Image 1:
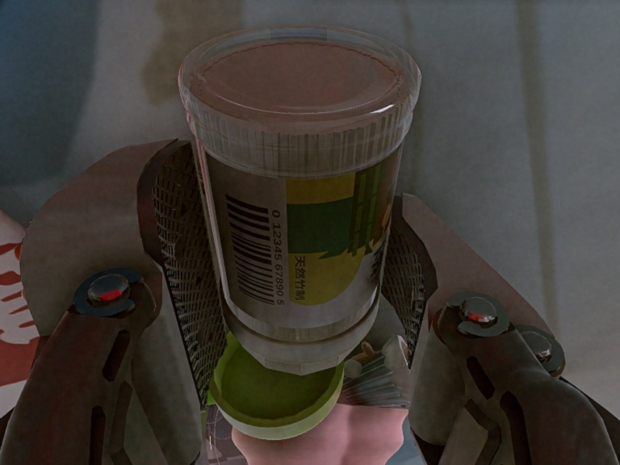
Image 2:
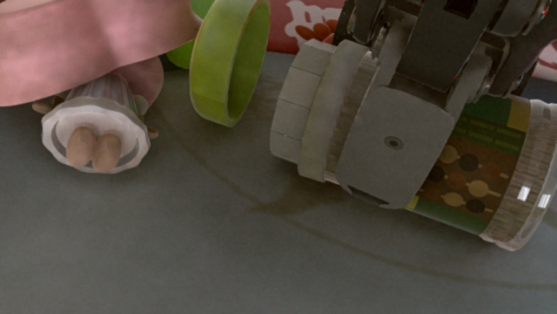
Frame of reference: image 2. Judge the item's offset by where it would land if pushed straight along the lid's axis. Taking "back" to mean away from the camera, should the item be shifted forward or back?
back
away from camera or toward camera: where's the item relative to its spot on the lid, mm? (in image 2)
toward camera, 6.8 mm
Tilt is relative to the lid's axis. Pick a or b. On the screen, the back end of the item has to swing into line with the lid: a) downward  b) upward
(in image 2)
b
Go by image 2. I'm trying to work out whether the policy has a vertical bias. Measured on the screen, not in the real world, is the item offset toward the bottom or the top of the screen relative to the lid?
Bottom
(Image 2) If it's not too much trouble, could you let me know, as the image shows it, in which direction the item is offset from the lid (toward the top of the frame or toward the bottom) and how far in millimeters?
Toward the bottom of the frame, 6.8 mm
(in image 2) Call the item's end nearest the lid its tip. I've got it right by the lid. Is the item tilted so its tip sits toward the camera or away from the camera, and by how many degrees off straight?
Tip away from the camera, 4.6°
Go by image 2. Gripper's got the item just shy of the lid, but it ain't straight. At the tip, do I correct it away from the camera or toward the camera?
Toward
